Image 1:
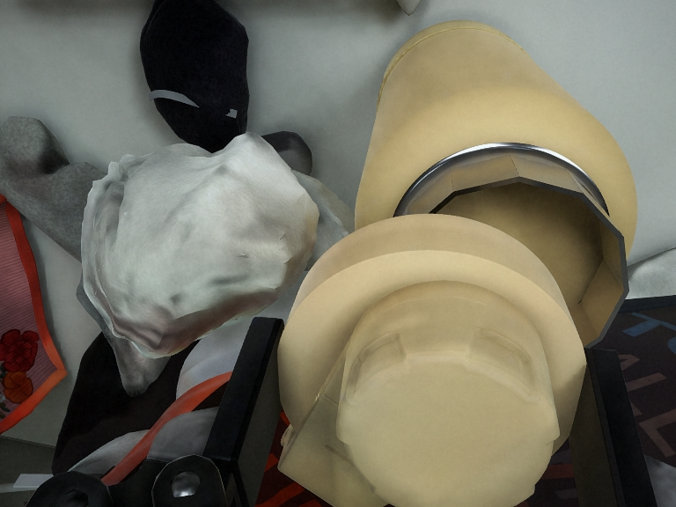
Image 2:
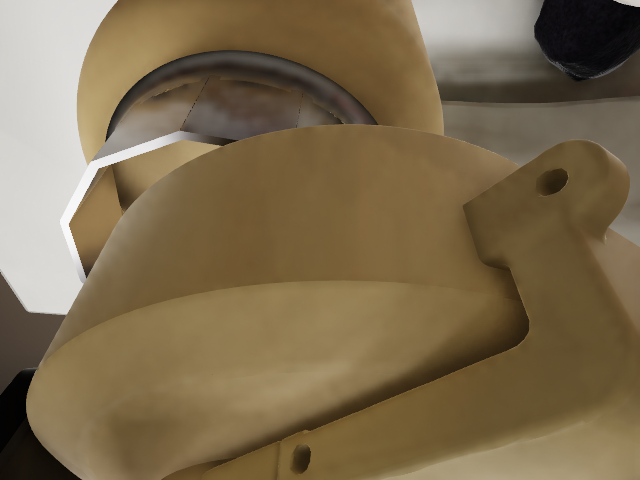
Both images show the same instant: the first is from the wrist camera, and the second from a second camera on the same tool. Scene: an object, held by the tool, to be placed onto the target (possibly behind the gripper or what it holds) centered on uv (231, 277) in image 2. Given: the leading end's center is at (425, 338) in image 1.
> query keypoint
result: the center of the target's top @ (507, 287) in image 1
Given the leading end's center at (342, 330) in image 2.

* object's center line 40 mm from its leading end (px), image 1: (424, 456)
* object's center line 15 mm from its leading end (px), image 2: (341, 431)
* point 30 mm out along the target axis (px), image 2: (190, 433)
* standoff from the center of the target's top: 17.0 mm
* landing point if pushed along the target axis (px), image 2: (344, 250)
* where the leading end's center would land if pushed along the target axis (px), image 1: (424, 303)
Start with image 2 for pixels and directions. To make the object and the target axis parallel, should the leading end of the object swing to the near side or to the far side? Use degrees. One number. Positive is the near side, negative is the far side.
0
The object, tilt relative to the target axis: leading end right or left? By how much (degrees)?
left, 1 deg
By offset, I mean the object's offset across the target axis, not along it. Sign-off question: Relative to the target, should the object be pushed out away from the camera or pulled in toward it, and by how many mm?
Out away from the camera, 11.7 mm
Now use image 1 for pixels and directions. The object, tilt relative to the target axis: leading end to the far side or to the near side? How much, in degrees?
0 deg
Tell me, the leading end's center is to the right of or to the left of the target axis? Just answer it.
left
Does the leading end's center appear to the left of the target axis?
yes
